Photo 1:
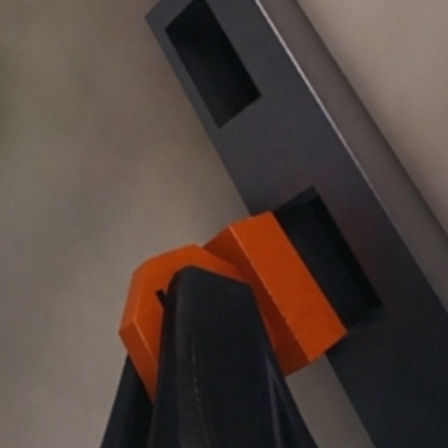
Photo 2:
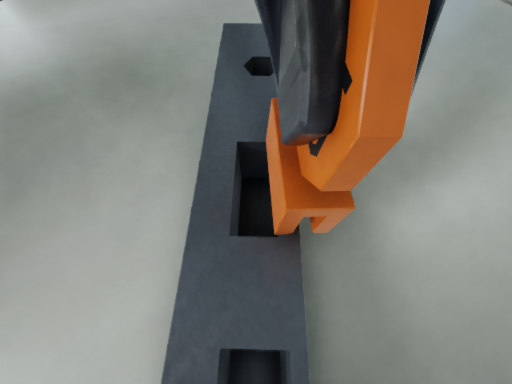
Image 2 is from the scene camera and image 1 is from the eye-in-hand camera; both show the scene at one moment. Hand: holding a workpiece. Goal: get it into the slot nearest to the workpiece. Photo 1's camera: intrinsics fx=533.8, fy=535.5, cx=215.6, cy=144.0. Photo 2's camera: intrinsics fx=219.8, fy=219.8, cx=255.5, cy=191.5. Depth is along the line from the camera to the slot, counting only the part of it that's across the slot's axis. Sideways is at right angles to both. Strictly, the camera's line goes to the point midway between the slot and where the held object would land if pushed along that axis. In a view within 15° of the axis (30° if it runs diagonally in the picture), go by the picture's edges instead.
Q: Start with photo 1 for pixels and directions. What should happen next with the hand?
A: Tilt the workpiece's tail end 4 degrees to the near side, pivoting on its leading end. Turn it 4 degrees clockwise, as seen from its tail end. Move the workpiece 13.0 mm to the near side. Then guide it straight in.
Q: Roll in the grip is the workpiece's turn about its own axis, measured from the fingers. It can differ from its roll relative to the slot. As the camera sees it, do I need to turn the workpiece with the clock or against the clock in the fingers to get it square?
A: with
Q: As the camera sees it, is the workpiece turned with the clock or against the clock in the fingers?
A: against
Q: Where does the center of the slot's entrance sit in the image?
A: [323, 263]
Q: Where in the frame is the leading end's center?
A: [287, 283]
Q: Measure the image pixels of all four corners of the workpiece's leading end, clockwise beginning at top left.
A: [233, 240], [270, 210], [348, 332], [303, 356]
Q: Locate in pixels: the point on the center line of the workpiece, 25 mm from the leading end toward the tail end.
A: [237, 310]
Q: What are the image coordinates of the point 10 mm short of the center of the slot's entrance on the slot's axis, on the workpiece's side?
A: [308, 271]
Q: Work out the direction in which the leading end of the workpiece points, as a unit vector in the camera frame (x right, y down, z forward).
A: [0.62, -0.08, 0.78]
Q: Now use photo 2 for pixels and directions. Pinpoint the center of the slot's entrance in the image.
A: [258, 183]
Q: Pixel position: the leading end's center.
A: [293, 181]
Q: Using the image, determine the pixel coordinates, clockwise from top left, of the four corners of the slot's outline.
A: [237, 141], [282, 142], [285, 237], [229, 235]
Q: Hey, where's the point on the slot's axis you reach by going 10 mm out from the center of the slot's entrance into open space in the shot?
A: [258, 169]
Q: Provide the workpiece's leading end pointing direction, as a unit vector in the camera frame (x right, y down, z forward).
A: [-0.06, 0.46, 0.89]
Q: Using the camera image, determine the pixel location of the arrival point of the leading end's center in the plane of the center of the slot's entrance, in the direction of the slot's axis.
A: [292, 184]
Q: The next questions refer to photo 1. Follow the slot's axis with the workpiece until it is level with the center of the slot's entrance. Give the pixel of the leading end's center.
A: [290, 281]
